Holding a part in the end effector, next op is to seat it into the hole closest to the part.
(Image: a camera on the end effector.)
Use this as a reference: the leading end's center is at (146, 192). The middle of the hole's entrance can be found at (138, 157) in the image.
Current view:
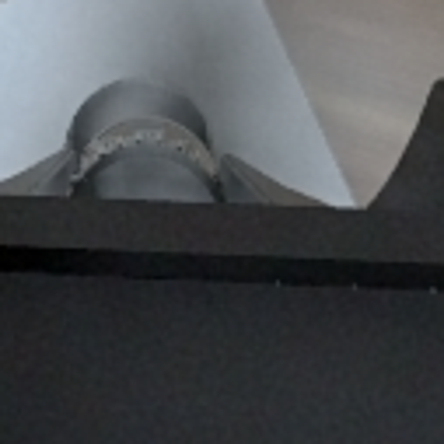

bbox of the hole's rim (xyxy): [63, 78, 214, 241]
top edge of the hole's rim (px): (138, 77)
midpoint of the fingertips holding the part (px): (142, 167)
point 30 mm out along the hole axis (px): (137, 197)

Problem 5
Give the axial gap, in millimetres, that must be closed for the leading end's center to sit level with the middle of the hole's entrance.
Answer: Unclear from nearly end-on: probably 5 to 24 mm. A side view would settle it.
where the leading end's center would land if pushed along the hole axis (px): (146, 174)
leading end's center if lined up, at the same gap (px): (138, 174)

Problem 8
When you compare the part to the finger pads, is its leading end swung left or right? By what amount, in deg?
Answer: Can't tell exactly from this view: probably between 20° left and 18° right. I'd look again from closer, or from another side.

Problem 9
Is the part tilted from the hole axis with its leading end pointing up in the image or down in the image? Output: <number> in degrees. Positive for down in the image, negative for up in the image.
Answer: 1

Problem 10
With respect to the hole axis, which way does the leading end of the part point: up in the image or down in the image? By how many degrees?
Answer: down, 1°

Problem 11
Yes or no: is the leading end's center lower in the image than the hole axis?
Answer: yes

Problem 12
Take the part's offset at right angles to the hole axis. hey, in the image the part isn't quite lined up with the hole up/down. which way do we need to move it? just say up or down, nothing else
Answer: up
